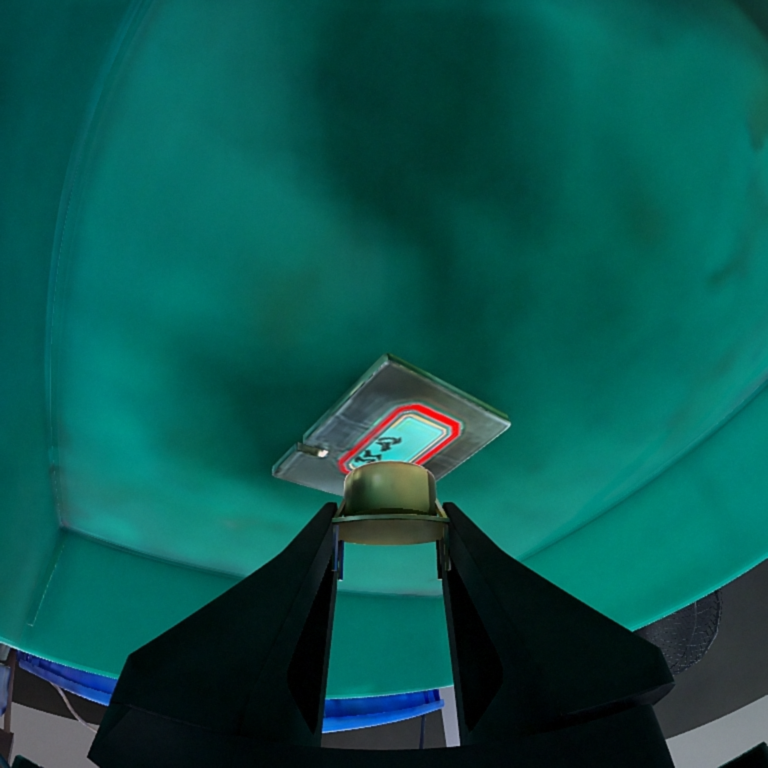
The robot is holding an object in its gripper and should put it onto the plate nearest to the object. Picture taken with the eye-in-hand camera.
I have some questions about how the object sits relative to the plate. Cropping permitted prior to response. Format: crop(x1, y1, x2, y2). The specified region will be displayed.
crop(280, 240, 690, 650)
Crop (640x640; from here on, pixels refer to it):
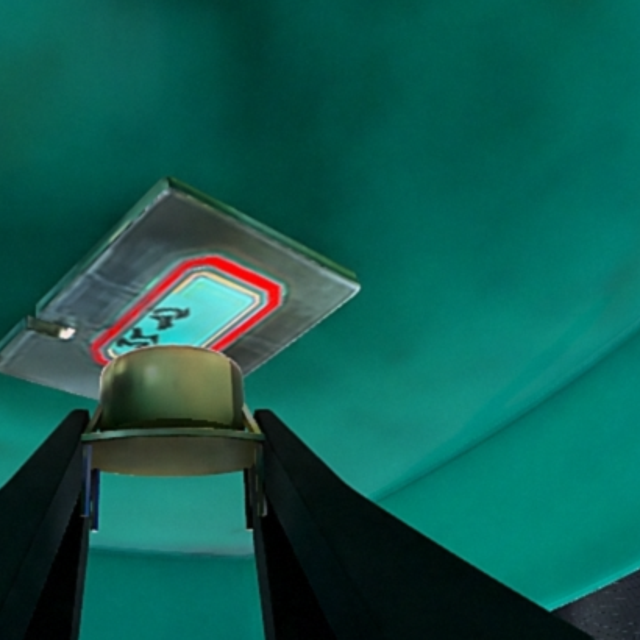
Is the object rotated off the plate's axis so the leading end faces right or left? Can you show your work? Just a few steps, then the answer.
Leading end at [171, 368]
20 mm back along its center line: [172, 472]
If it were straight, that would be at [186, 466]
The difference has a component of 15.6 px left
At about 5.85 px/mm, that's 15.6 / 5.85 = 2.7 mm
Its back end leans asin(2.7 / 20) = 8° that way, so its leading end points right
So: Right
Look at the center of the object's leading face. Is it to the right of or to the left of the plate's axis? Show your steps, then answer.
Leading end at [171, 368], plate at [171, 333]
Gap along the axis ≈ 8.1 mm
Pushed straight on, it lands at [166, 334]
Its miss has a component of 5.4 px left
Scale that way ≈ 5.15 px/mm
Offset = 5.4 / 5.15 = 1.0 mm
So: Left
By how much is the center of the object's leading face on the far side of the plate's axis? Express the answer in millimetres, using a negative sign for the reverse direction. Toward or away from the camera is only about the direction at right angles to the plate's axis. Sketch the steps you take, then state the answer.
Leading end at [171, 368], plate at [171, 333]
Gap along the axis ≈ 8.1 mm
Pushed straight on, it lands at [166, 334]
Its miss has a component of 0.0 px to the far side
Scale that way ≈ 2.93 px/mm
Offset = 0.0 / 2.93 = 0.0 mm
So: 0.0
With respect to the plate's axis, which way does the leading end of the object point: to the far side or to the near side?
Near side
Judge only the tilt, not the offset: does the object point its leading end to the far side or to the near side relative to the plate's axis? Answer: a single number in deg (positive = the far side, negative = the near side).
-8
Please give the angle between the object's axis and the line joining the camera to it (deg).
66
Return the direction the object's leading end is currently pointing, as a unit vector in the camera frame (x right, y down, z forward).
[0.00, -0.80, 0.60]
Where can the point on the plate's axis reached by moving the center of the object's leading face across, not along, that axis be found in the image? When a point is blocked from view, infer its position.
[177, 368]
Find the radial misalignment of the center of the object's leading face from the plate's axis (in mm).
1.0
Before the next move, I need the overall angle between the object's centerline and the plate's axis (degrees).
11
